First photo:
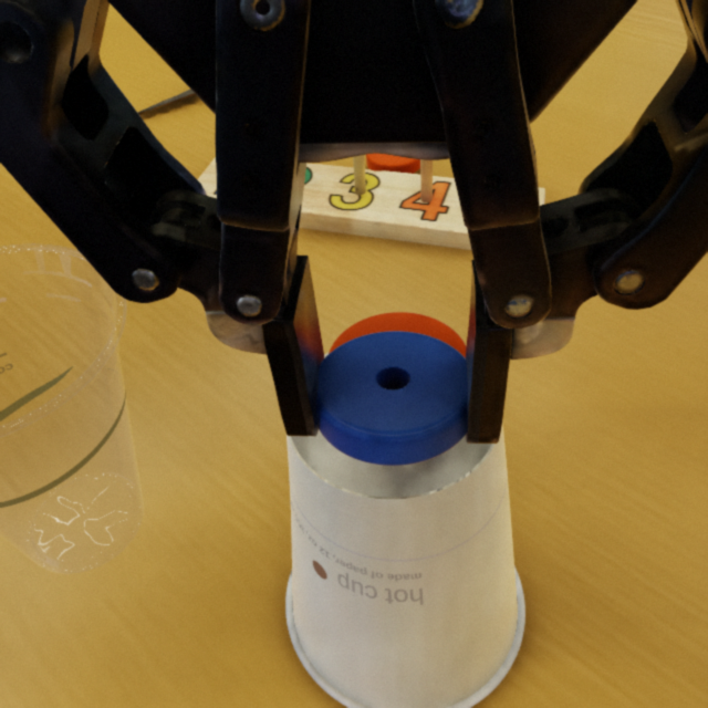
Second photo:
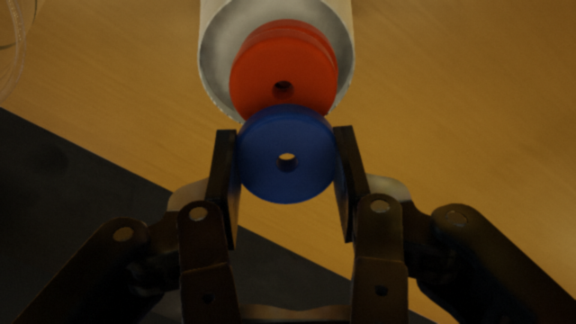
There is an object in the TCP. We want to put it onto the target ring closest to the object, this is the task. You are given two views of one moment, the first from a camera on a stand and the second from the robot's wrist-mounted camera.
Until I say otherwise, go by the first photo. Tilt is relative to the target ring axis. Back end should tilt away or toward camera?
toward

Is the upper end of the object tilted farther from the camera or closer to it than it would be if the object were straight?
farther

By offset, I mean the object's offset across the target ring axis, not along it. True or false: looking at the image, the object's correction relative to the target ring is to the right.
True

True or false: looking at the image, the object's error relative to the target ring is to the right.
False

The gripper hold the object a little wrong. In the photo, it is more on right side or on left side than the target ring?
Left side

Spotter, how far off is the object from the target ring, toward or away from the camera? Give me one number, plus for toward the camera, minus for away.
+21 mm

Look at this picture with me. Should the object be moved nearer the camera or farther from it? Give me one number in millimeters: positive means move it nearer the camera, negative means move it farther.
-21 mm
